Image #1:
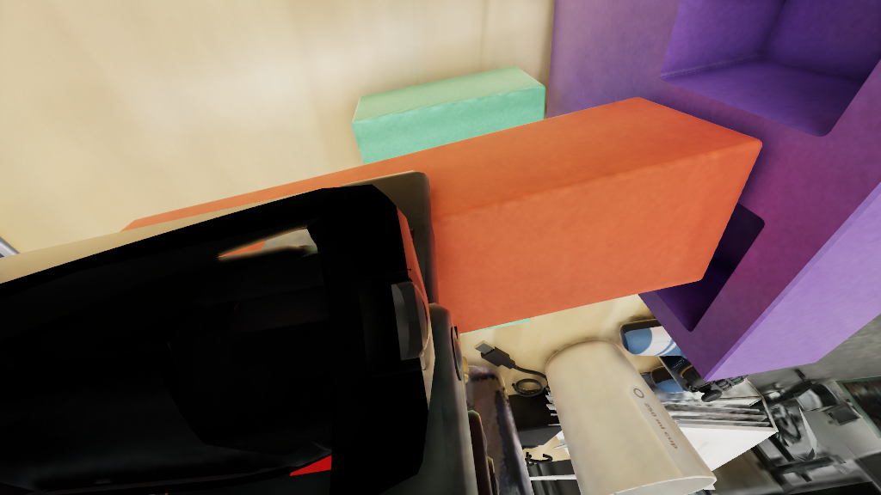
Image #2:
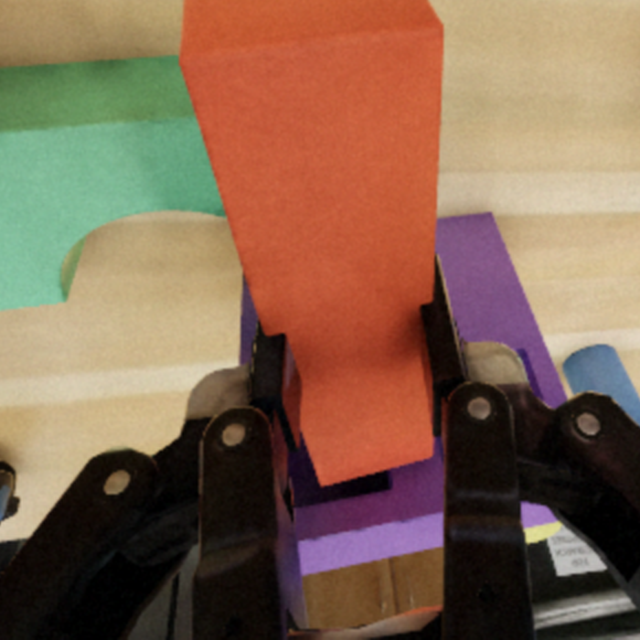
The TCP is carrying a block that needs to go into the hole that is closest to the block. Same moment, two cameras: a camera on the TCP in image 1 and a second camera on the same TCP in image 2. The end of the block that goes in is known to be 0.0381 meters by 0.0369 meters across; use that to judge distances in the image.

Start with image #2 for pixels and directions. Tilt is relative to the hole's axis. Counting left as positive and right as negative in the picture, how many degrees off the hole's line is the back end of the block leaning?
2°
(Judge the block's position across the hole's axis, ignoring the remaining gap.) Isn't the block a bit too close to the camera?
No
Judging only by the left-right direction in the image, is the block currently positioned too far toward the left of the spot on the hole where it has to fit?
No
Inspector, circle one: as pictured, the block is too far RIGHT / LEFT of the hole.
Right
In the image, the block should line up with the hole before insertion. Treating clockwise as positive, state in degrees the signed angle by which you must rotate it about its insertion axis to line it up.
+3°
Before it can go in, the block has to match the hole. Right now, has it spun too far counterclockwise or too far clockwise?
counterclockwise
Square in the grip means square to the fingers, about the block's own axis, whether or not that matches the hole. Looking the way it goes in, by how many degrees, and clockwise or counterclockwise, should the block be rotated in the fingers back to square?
It should be rotated 7° clockwise back to square.
